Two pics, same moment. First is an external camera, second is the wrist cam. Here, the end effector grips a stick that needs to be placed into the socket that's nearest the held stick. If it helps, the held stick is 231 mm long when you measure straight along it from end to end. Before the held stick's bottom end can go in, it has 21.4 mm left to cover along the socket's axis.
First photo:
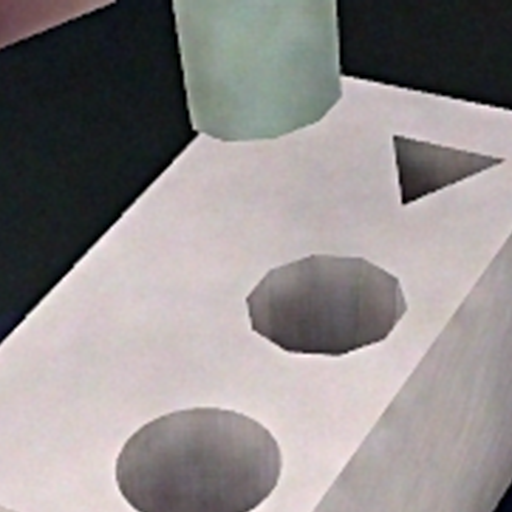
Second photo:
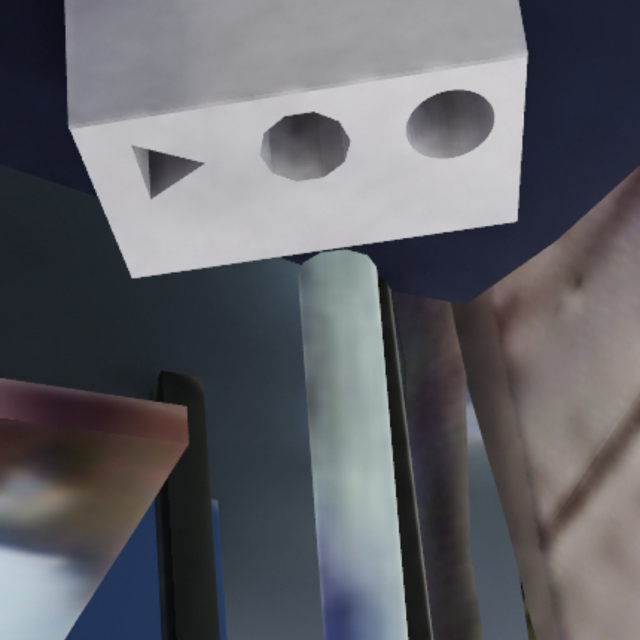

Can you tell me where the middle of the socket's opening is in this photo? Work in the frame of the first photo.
x=325, y=303

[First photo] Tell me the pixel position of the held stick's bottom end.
x=263, y=102

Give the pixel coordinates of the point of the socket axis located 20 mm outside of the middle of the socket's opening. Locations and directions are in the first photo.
x=330, y=110

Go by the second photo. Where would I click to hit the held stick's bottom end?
x=337, y=271

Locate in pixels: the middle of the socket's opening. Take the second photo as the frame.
x=305, y=147

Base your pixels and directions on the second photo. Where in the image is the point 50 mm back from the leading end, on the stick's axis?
x=359, y=562

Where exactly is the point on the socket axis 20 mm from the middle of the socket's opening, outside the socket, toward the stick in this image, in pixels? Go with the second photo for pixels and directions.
x=315, y=248

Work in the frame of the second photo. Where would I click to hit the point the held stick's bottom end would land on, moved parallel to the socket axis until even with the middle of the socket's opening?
x=325, y=165

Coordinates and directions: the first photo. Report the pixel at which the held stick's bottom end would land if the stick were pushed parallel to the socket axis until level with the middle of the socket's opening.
x=266, y=308

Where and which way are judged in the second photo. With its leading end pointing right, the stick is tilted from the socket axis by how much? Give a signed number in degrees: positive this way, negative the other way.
1

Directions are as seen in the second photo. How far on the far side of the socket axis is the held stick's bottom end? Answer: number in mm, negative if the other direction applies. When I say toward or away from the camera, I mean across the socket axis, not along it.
4.6

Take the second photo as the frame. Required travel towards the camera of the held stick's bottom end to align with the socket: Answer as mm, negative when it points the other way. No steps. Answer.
4.6

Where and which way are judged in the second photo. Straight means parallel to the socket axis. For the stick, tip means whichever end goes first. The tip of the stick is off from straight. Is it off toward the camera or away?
toward

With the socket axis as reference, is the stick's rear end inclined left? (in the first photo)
yes
